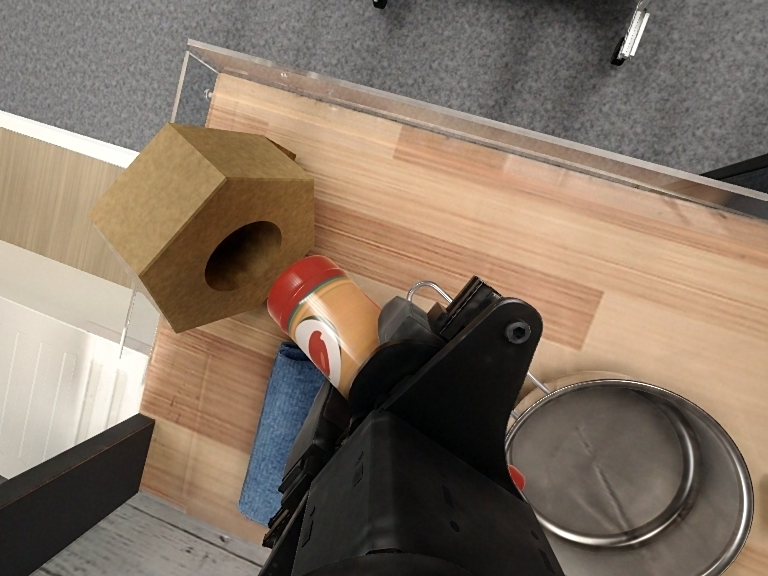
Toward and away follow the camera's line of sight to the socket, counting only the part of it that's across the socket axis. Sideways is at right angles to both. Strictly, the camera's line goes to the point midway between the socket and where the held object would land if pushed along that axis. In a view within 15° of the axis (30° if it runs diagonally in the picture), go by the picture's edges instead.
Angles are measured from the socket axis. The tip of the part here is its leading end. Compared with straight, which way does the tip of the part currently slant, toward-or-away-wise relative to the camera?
Away from the camera
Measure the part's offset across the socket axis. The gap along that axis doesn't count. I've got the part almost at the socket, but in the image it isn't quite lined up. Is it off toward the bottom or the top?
top
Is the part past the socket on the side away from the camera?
Yes
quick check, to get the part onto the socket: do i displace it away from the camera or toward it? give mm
toward the camera, 9 mm
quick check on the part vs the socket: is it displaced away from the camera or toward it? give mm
away from the camera, 9 mm
